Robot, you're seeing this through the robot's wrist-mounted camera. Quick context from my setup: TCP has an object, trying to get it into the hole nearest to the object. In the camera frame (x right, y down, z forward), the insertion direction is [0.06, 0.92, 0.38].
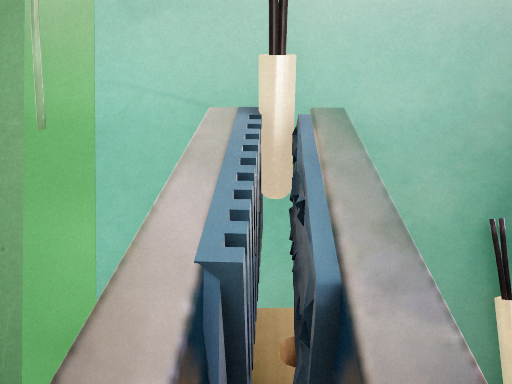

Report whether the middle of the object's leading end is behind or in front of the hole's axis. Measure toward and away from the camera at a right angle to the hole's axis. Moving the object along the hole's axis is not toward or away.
behind
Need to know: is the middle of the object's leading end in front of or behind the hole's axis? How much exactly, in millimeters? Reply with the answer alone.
9 mm behind
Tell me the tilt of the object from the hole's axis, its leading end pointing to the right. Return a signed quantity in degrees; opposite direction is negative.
-3
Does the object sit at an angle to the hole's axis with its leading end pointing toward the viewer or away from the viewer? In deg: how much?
3° toward
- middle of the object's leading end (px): [275, 195]
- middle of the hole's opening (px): [297, 351]
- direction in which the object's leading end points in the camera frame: [0.00, 0.94, 0.34]
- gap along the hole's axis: 26 mm
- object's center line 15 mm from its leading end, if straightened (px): [271, 108]
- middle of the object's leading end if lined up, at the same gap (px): [294, 217]
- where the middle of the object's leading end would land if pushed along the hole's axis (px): [280, 317]
